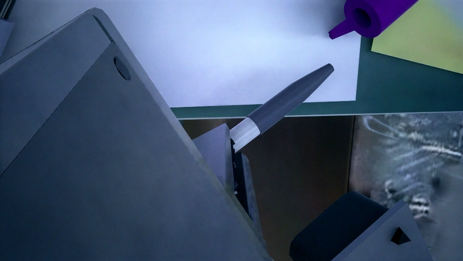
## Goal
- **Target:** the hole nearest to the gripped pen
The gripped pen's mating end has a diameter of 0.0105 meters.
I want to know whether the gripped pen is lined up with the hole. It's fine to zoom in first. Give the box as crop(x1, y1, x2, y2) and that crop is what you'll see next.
crop(250, 0, 430, 180)
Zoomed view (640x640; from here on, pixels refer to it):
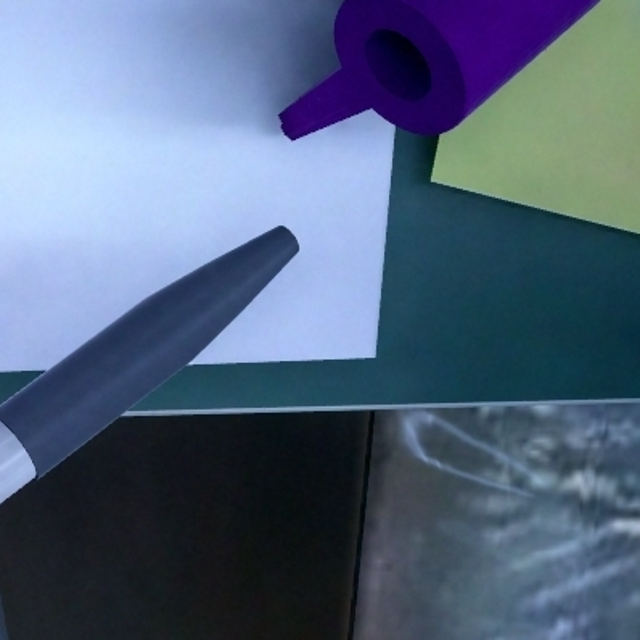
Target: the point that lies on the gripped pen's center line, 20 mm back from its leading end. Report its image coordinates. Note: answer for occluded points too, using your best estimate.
(179, 321)
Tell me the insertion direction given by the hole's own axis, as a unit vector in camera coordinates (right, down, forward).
[0.74, -0.63, 0.23]
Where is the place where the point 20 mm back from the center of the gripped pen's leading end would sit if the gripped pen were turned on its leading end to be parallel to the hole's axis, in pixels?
(186, 326)
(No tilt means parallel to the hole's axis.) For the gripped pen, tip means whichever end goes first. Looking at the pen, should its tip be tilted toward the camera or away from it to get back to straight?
away
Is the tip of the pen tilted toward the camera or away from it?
toward
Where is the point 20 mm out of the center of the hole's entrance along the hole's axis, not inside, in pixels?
(300, 147)
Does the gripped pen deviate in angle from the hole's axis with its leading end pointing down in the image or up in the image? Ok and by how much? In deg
Down, 3°
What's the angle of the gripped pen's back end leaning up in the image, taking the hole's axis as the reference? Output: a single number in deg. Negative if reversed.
3
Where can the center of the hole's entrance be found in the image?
(397, 65)
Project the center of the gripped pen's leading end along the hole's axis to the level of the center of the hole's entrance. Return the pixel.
(435, 111)
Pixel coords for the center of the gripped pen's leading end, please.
(289, 238)
